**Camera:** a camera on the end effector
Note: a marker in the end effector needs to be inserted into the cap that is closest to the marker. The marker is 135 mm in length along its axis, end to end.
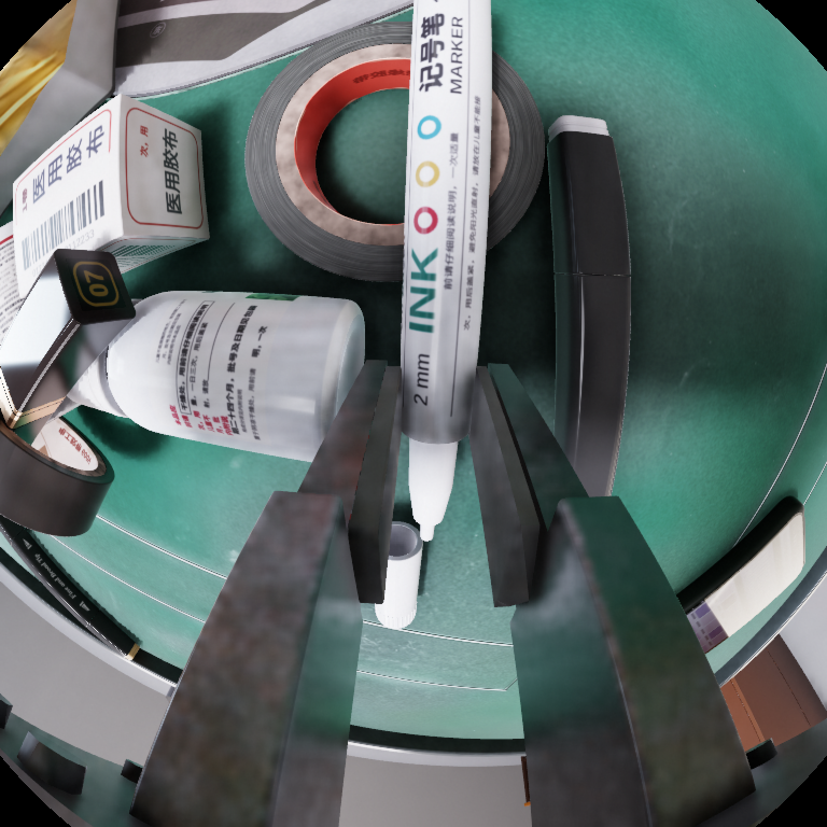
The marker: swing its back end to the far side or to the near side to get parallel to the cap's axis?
near side

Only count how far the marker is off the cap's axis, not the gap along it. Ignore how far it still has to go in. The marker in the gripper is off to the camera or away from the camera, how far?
To the camera, 4 mm.

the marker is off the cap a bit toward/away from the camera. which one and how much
toward, 4 mm

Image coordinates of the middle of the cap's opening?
[396, 540]

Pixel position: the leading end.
[426, 539]

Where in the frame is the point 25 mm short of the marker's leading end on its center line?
[432, 457]

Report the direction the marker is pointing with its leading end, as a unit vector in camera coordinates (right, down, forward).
[-0.03, 0.91, 0.42]

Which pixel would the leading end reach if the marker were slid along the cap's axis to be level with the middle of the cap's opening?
[425, 554]

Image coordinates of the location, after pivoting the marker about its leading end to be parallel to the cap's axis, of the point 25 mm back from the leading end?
[433, 463]

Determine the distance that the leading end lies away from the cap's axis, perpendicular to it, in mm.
9
